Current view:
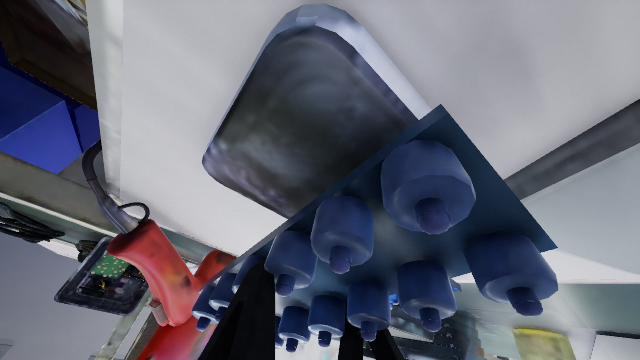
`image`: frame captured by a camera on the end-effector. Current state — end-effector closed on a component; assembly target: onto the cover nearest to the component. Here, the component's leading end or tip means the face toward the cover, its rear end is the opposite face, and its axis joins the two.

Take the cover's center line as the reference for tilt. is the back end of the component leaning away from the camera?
no
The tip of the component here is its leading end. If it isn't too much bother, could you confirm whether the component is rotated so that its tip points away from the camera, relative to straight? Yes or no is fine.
Yes
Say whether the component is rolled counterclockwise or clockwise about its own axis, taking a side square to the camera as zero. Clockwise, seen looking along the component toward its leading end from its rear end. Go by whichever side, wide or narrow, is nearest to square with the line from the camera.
Clockwise
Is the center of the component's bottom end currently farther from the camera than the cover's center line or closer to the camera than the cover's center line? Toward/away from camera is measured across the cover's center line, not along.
Farther
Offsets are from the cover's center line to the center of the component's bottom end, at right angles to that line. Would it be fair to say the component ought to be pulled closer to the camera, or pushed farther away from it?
pulled
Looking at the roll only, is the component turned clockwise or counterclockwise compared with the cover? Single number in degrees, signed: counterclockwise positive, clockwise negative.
2
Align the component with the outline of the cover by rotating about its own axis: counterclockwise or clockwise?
Clockwise
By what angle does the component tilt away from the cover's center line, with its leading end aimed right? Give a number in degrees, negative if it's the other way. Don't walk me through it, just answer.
-1
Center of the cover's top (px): (324, 186)
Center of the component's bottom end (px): (316, 266)
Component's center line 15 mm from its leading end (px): (311, 297)
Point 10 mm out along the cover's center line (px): (320, 202)
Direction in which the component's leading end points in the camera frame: [0.16, -0.61, 0.78]
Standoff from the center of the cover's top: 3.68 cm
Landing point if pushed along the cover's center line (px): (329, 204)
